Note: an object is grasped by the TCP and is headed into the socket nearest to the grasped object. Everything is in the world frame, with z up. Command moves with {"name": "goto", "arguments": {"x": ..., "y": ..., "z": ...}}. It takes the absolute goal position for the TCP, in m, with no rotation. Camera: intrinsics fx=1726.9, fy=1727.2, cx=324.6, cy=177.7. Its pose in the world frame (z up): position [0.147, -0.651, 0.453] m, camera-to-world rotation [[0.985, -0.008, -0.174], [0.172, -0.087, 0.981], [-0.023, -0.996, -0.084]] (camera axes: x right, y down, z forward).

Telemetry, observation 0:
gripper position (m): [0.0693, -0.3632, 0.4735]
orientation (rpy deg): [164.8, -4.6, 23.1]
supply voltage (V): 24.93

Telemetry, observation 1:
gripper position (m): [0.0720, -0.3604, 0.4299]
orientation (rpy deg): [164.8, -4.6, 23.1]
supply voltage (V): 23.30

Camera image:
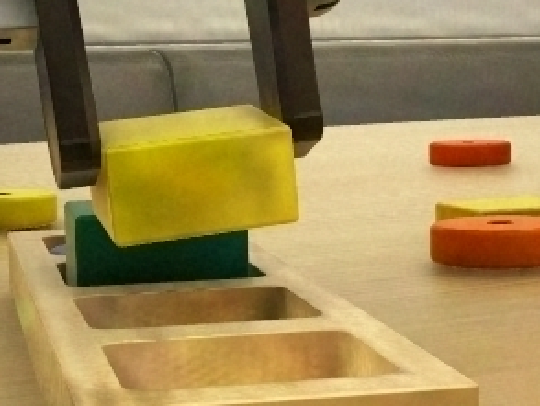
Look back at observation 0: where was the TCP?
[0.0693, -0.3632, 0.4735]
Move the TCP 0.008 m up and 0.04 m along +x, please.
{"name": "goto", "arguments": {"x": 0.1120, "y": -0.3604, "z": 0.4379}}
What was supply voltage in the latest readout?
23.30 V
